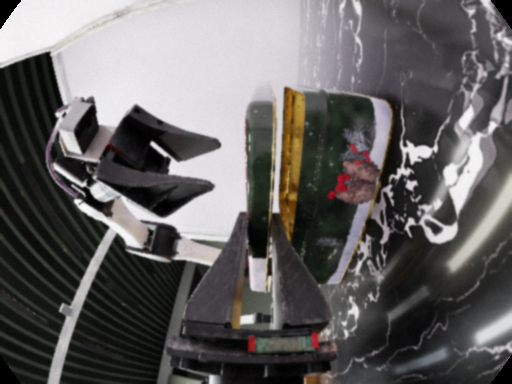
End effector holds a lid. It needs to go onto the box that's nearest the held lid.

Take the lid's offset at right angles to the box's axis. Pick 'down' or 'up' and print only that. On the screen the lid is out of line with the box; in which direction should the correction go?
up

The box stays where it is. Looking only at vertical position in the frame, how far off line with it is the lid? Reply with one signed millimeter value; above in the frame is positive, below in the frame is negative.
-5 mm

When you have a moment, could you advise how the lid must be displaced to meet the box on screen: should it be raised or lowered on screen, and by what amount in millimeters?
Raised, 5 mm
